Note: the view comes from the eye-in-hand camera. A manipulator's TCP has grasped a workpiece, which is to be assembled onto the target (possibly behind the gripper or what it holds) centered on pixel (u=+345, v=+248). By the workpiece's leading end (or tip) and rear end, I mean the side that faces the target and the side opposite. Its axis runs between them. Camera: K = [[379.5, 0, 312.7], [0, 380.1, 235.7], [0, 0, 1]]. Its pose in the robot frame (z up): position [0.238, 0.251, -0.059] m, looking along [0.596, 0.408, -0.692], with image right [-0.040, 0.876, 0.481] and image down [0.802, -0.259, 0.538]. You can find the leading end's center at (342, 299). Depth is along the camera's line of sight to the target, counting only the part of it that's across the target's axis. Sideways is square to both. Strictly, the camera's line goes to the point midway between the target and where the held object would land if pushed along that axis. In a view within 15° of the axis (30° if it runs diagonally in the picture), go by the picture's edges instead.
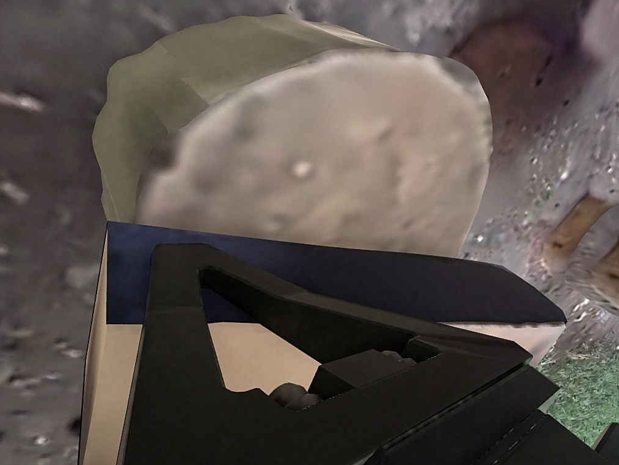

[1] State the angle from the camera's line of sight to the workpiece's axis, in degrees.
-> 49

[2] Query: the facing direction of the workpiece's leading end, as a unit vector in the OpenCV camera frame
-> [-0.41, -0.48, 0.77]

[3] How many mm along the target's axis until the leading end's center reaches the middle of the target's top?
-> 15.0 mm

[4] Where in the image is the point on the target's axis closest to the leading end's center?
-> (365, 268)

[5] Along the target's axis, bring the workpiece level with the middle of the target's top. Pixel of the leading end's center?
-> (324, 278)

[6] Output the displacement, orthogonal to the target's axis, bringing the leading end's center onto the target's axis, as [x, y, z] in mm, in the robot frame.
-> [-14.0, 10.0, 0.0]

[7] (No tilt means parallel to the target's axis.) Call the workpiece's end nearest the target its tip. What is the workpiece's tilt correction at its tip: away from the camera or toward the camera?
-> The tip needs 7° toward the camera.

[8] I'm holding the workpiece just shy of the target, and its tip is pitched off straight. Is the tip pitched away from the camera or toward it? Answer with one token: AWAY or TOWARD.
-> AWAY

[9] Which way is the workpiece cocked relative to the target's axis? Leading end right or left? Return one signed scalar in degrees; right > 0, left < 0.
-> 1

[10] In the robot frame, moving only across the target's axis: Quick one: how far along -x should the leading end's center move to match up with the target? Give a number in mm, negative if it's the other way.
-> 14.0

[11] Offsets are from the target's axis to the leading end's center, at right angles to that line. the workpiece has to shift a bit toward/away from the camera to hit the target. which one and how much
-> toward, 6.0 mm

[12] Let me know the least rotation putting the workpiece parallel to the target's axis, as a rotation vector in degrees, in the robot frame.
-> [-5, 5, 0]
